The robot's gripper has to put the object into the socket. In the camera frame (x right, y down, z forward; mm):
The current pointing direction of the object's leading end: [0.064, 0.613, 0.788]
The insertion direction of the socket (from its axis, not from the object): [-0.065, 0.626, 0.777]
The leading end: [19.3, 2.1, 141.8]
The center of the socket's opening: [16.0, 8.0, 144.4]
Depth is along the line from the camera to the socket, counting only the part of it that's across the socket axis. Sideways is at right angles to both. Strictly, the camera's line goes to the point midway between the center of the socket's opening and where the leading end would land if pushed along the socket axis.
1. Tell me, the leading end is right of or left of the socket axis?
Right
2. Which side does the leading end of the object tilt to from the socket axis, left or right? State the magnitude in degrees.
Right, 6.8 deg
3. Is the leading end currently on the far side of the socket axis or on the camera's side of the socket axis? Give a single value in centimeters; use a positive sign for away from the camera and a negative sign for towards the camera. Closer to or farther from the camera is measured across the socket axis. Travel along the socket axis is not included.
0.4
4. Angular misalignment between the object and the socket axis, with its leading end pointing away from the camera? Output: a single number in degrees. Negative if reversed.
3.0
